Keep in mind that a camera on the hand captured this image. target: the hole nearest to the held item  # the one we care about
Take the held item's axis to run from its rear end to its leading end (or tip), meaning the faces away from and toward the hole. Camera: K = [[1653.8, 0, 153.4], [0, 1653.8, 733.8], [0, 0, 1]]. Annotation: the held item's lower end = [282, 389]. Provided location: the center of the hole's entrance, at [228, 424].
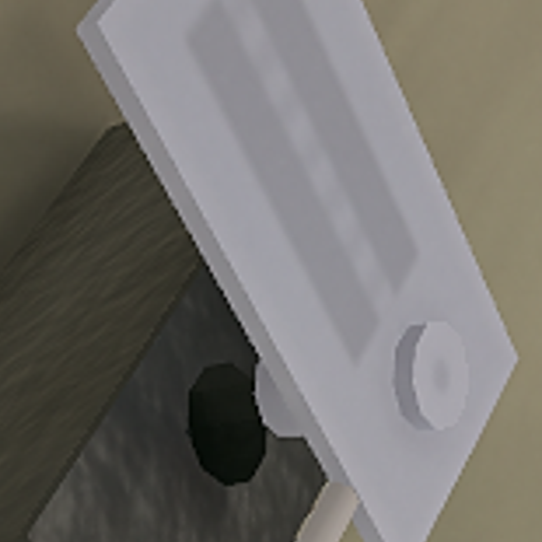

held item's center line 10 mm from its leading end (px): [414, 377]
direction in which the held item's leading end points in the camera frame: [-0.76, -0.06, 0.64]
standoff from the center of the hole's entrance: 3.1 mm
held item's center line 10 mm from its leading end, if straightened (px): [408, 366]
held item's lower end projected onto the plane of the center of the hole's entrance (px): [246, 396]
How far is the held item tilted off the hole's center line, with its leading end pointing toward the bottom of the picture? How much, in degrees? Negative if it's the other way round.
-4
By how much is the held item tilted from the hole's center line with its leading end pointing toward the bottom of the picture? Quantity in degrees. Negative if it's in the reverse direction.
-4
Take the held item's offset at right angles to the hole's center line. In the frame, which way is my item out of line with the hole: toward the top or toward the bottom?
top
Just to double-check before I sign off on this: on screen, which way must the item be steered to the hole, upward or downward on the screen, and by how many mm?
Downward, 1.6 mm
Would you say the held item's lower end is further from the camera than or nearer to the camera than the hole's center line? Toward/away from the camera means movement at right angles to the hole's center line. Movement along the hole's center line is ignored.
further
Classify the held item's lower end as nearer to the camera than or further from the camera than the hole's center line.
further
